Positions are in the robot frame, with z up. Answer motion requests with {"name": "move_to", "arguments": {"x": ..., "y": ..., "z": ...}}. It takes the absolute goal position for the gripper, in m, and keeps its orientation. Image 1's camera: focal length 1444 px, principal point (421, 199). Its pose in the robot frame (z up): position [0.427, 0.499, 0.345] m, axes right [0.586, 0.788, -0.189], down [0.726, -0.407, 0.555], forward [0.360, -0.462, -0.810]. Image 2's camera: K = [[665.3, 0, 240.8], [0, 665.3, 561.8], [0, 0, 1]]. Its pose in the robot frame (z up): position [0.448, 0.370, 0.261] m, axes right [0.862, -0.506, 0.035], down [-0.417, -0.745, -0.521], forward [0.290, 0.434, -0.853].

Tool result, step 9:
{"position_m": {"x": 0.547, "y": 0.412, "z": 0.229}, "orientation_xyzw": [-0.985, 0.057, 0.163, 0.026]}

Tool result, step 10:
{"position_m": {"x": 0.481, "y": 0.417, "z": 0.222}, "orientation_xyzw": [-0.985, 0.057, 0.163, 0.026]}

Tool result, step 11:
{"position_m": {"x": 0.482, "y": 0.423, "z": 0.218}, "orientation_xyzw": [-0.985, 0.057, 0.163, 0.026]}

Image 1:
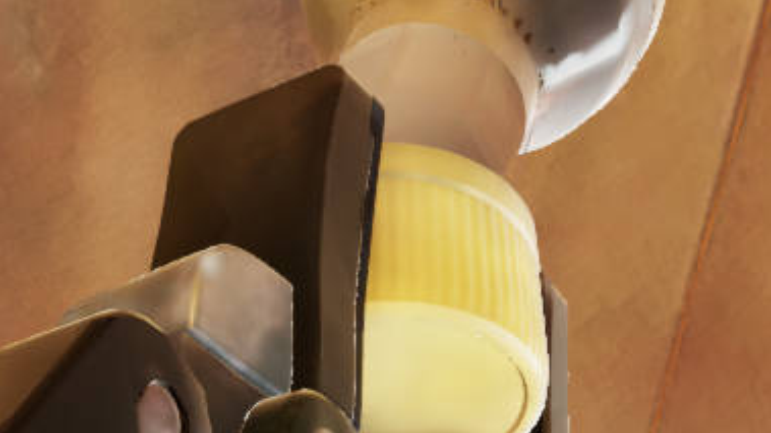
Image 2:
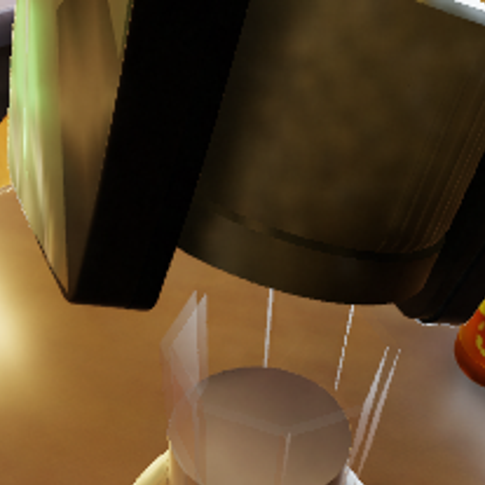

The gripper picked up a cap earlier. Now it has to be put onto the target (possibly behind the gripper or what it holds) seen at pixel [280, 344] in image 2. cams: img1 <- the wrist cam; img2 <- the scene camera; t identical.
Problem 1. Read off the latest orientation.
[-0.985, 0.057, 0.163, 0.026]
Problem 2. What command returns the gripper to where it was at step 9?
{"name": "move_to", "arguments": {"x": 0.547, "y": 0.412, "z": 0.229}}
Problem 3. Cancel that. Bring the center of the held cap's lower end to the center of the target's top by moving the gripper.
{"name": "move_to", "arguments": {"x": 0.483, "y": 0.421, "z": 0.203}}
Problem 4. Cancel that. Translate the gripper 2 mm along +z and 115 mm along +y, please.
{"name": "move_to", "arguments": {"x": 0.482, "y": 0.538, "z": 0.220}}
